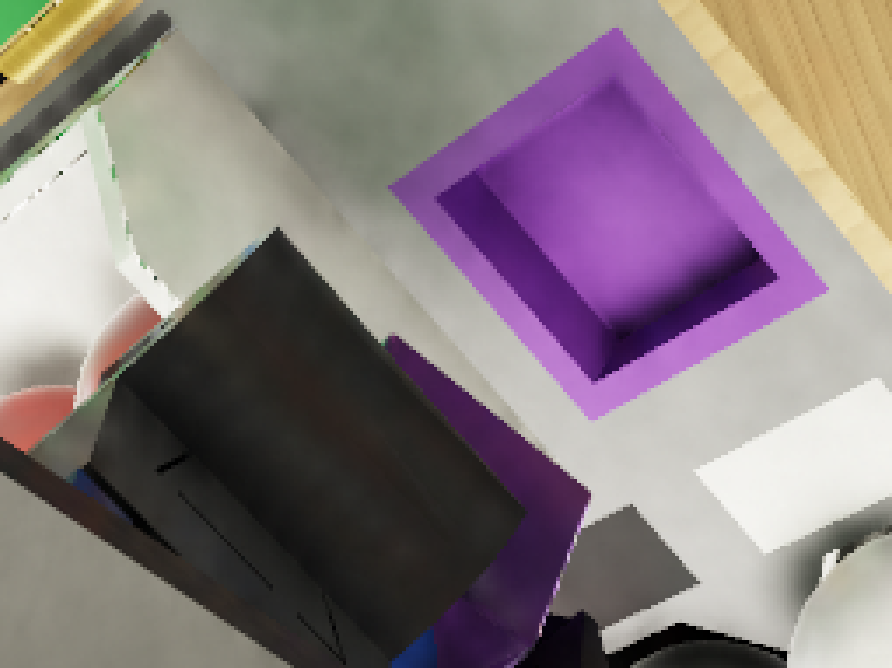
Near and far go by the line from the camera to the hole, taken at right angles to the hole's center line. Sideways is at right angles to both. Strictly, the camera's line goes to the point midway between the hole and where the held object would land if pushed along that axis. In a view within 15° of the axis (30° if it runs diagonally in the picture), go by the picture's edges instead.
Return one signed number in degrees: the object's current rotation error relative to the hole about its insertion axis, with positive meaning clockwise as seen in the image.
-11

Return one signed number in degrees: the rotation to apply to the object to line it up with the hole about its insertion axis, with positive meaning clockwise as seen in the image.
11

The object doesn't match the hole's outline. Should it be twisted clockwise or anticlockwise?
clockwise

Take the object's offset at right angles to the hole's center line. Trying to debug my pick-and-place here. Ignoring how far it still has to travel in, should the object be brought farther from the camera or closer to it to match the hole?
Closer

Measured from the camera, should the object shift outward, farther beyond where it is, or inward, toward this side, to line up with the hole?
Inward

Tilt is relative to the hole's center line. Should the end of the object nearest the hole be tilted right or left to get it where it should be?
right

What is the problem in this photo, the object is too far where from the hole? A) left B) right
A

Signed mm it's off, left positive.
1.6 mm

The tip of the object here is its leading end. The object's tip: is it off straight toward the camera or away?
Away, by 7°.

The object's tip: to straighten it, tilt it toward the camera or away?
Toward, by 7°.
